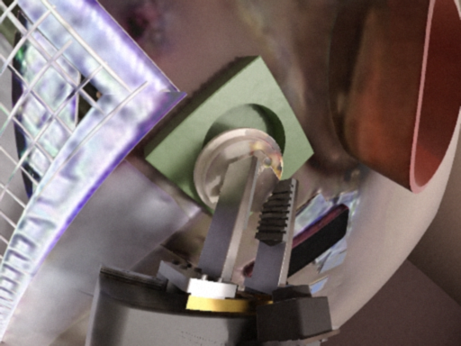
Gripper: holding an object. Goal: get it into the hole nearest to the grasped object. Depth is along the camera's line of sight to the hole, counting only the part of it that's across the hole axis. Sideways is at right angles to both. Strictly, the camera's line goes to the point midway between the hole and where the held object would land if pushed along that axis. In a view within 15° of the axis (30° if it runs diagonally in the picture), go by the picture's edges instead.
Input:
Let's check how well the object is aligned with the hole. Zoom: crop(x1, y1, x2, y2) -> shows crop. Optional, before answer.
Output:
crop(60, 40, 300, 280)
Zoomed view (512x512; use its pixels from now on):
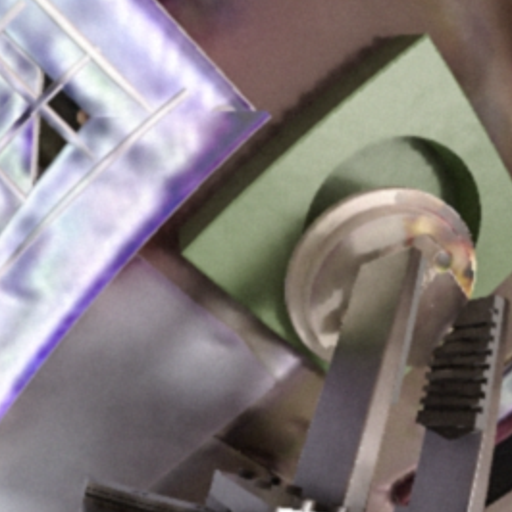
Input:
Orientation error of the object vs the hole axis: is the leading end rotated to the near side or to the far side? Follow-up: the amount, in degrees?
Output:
5° to the far side
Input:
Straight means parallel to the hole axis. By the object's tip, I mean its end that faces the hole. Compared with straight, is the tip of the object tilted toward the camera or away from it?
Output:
The tip is tilted 5° away from the camera.
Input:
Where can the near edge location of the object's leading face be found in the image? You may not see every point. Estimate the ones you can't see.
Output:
[310, 223]
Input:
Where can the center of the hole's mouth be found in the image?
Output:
[399, 236]
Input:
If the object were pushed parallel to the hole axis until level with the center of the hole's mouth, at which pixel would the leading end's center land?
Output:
[374, 273]
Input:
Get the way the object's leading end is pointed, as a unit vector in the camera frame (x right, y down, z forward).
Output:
[-0.31, -0.42, 0.85]
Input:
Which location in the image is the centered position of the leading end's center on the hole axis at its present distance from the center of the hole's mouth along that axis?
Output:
[408, 243]
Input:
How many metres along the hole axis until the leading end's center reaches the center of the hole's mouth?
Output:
0.0070 m
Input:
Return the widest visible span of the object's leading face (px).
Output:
196
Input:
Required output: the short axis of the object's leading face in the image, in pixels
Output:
166
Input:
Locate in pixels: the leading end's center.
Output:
[383, 282]
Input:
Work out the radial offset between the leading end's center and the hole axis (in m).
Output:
0.0158
